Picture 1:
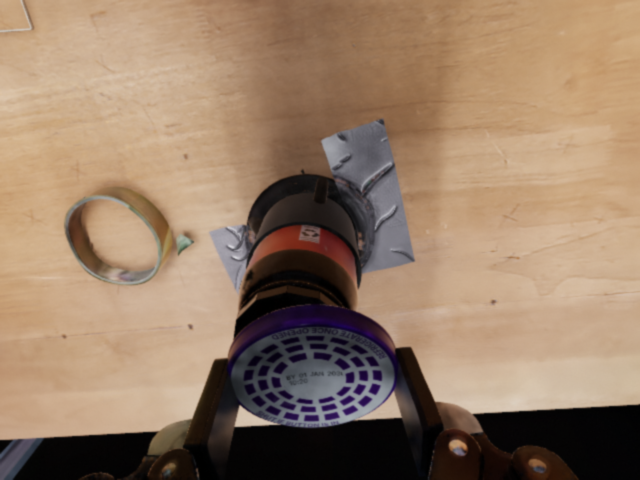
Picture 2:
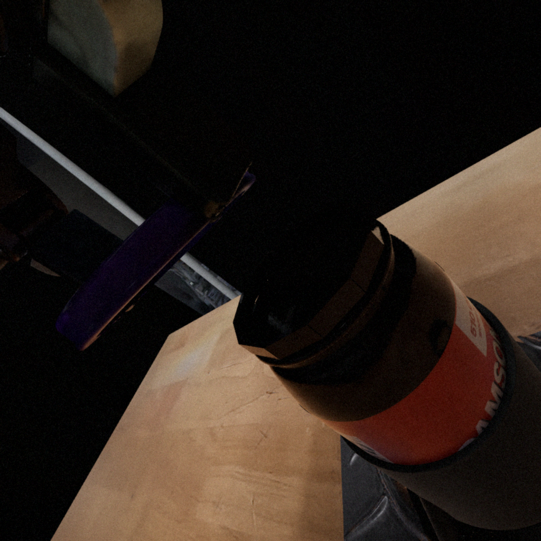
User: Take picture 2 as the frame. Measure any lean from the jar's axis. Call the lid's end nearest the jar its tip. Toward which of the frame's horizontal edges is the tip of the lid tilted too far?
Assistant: Toward the bottom edge
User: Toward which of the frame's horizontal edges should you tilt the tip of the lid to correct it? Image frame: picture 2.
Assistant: Toward the top edge
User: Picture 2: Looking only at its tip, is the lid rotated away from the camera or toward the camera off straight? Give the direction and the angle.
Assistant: Toward the camera, 8°
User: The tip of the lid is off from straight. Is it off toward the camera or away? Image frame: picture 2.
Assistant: toward
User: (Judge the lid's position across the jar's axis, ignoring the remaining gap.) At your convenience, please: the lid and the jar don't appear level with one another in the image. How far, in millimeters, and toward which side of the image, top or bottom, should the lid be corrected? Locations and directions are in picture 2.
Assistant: Toward the top, 21.1 mm
